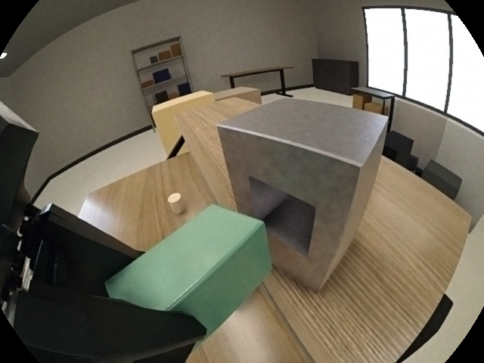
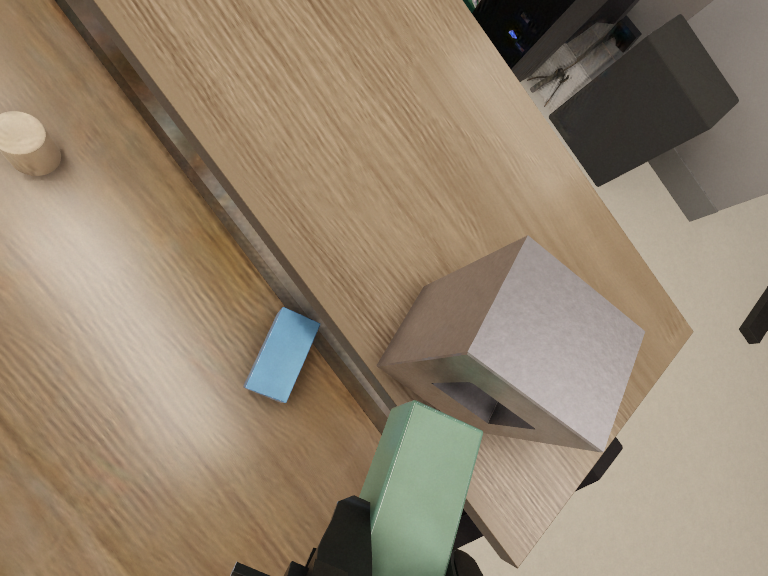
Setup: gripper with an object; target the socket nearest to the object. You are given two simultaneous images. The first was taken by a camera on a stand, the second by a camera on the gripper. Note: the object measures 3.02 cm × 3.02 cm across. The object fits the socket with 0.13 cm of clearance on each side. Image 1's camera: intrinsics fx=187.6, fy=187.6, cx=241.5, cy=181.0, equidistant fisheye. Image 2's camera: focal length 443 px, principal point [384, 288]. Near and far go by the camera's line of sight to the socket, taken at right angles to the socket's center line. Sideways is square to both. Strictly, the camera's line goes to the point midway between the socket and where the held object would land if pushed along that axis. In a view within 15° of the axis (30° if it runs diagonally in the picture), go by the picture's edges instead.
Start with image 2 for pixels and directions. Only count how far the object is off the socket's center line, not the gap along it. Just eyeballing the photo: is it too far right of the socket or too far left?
It's too far left.
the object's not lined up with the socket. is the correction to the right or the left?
to the right
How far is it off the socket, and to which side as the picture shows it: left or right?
13.3 mm to the left
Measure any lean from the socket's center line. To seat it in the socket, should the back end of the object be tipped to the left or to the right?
left
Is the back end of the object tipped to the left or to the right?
right
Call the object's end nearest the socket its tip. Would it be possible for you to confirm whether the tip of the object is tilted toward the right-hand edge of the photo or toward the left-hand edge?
It is tilted toward the left-hand edge.
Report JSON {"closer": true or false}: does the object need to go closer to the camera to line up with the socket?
{"closer": true}
